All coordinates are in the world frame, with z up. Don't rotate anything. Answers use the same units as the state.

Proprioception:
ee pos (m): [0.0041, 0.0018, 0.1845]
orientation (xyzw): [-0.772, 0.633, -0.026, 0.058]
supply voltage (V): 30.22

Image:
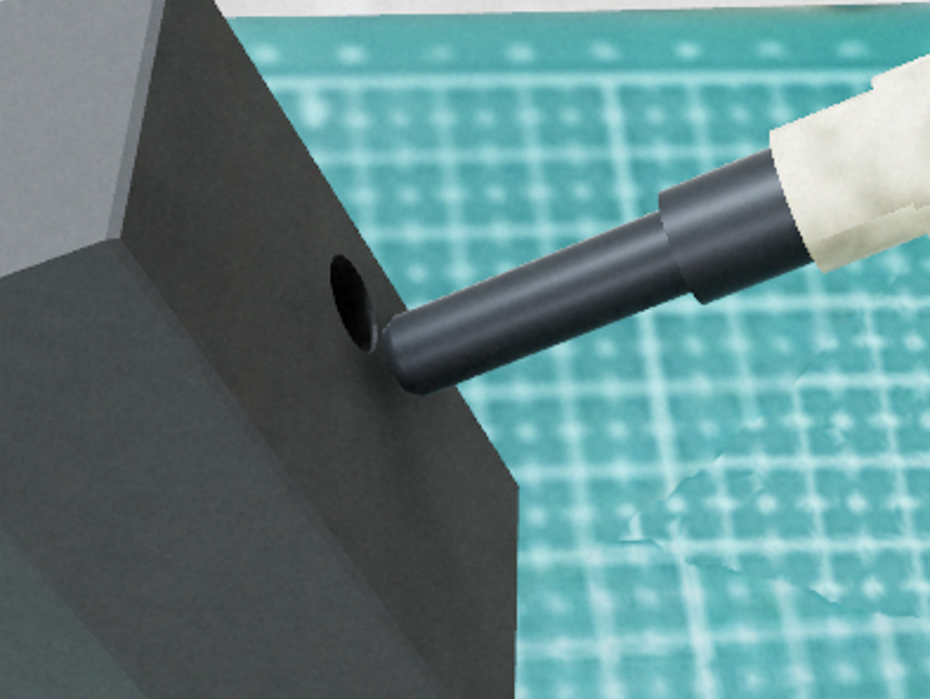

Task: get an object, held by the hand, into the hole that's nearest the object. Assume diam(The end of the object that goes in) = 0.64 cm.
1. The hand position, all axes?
[0.0041, 0.0018, 0.1845]
